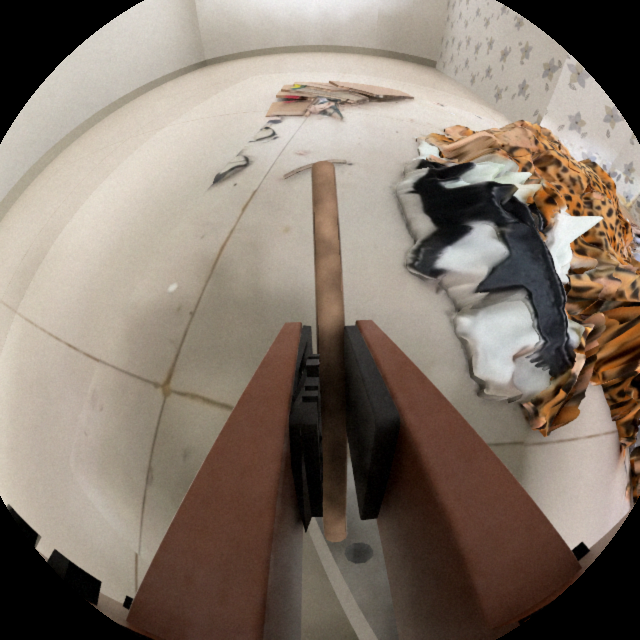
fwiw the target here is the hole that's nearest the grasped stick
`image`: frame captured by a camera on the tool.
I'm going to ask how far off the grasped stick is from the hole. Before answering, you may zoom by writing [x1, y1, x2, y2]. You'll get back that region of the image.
[240, 450, 390, 600]
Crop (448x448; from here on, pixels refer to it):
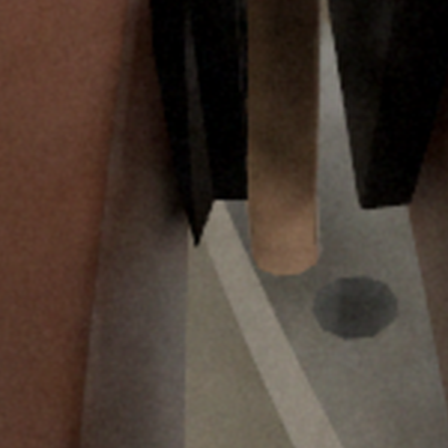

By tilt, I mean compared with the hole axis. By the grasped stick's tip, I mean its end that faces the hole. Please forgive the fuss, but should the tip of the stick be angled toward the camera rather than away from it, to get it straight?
No

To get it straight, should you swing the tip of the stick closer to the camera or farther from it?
farther

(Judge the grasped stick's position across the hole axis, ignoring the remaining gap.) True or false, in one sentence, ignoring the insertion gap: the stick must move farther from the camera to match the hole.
False, it must not move farther from the camera.

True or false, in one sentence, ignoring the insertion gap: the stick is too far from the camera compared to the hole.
True, it is too far from the camera.

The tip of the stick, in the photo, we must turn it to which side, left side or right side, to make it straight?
left

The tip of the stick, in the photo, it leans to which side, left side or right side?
right
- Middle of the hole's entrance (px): (355, 306)
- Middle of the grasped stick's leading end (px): (286, 253)
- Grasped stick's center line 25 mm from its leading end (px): (281, 68)
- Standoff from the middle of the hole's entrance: 6.3 mm
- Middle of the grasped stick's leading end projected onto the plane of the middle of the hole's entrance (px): (285, 283)
